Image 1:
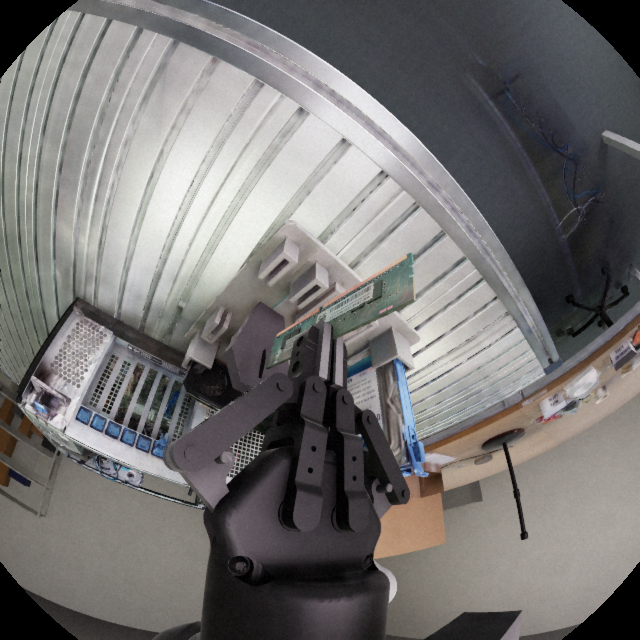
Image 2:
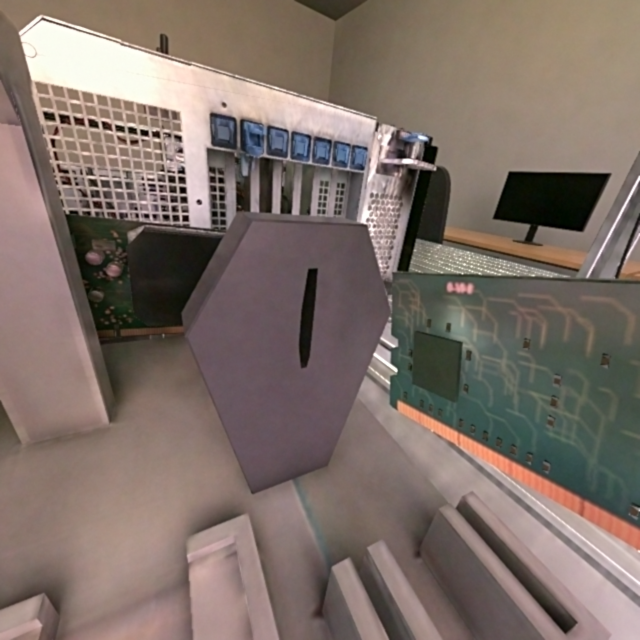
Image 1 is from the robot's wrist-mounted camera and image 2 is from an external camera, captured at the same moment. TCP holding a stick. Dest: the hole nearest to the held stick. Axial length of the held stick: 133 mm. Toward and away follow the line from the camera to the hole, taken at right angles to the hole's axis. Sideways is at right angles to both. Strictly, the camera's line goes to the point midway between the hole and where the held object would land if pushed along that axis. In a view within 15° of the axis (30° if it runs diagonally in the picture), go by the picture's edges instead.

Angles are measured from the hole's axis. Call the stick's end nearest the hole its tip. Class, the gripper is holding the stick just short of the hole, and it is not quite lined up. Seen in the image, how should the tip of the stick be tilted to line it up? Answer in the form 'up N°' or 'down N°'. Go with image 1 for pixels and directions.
down 4°
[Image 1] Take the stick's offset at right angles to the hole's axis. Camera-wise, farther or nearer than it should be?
Nearer
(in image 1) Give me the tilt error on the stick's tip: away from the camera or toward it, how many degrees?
Away from the camera, 15°
